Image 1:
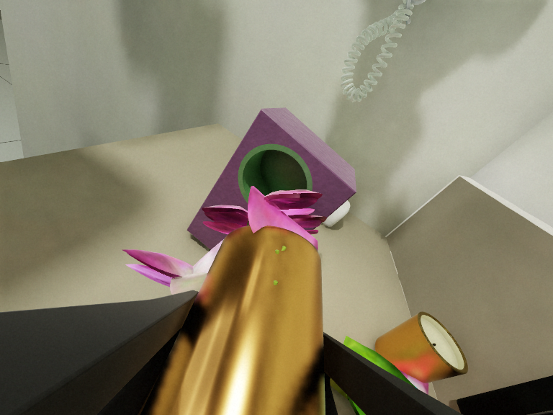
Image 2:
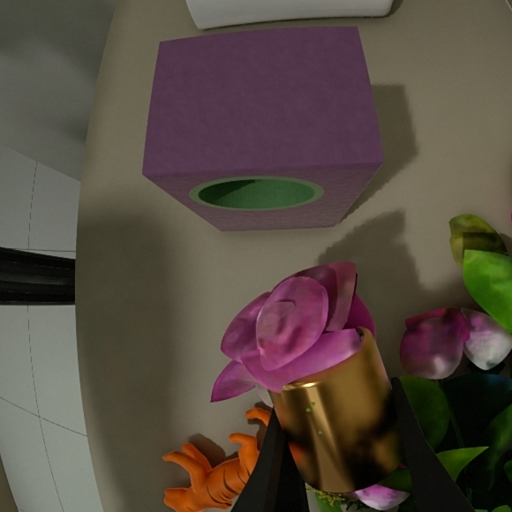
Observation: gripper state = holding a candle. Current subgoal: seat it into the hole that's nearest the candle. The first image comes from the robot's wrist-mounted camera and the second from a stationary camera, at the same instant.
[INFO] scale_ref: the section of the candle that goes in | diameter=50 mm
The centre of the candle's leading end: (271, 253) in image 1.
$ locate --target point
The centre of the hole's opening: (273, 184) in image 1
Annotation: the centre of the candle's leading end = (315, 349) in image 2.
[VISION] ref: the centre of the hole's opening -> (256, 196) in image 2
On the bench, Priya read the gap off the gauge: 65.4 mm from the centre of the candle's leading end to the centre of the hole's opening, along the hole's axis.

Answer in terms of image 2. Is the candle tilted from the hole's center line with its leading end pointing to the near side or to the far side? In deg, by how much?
near side, 11°

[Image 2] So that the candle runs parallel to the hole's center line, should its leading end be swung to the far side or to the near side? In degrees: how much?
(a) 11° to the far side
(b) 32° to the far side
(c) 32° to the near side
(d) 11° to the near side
a

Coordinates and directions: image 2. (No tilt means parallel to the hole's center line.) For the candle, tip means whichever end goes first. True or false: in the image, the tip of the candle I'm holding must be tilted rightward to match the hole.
True

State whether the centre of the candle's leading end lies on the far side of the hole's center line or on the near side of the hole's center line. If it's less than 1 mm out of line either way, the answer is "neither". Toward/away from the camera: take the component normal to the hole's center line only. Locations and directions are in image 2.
near side

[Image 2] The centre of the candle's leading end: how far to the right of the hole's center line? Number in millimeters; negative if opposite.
22.7

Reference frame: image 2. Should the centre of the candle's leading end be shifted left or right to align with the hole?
left
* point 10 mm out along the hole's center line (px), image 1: (268, 188)
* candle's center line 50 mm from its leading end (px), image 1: (242, 389)
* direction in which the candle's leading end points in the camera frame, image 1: [0.17, -0.71, 0.69]
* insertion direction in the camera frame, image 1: [0.30, -0.42, 0.86]
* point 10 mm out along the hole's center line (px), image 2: (256, 219)
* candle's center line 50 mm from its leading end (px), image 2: (346, 436)
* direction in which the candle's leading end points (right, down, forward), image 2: [-0.33, -0.94, 0.12]
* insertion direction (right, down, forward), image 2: [-0.02, -0.96, 0.29]
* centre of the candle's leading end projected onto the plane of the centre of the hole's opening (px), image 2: (309, 192)
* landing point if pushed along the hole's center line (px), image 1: (299, 200)

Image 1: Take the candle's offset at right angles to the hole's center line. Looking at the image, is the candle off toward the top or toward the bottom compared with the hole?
It's off toward the bottom of the image.

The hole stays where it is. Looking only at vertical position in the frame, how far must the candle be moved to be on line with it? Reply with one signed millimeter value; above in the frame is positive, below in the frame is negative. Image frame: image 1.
+10.9 mm
